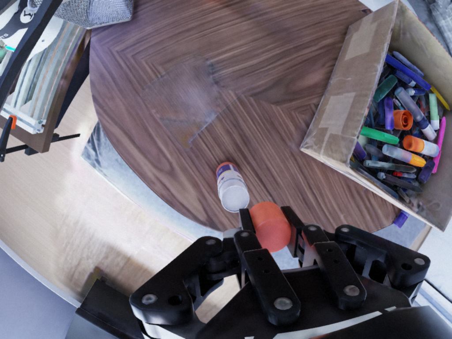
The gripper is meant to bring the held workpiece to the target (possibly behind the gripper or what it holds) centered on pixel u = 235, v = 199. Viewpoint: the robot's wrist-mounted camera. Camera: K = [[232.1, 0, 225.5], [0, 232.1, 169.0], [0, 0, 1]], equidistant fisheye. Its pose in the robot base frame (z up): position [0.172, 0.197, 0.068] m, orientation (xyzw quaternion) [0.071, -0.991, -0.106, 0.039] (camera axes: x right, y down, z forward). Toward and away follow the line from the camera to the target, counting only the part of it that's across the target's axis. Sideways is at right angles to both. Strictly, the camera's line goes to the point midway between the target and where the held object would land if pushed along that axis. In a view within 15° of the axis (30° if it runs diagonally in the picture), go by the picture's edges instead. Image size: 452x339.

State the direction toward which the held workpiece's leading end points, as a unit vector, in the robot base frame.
[0.01, -0.08, -1.00]
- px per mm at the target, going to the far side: 1.1
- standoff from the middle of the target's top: 28 mm
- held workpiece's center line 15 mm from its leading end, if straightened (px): (269, 227)
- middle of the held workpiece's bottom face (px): (264, 218)
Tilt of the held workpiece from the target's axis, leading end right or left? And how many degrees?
2° right
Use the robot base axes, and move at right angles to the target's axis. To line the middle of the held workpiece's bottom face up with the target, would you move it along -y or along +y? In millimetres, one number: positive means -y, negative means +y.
2
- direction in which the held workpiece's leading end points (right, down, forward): [-0.06, -0.29, 0.95]
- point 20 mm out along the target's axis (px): (238, 208)
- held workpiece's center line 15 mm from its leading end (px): (269, 228)
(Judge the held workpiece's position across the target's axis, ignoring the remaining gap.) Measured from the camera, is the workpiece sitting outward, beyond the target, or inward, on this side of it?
Outward
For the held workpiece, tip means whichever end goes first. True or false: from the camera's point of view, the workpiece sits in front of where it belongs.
False
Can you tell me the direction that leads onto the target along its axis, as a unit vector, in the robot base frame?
[0.00, 0.00, -1.00]
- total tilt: 5°
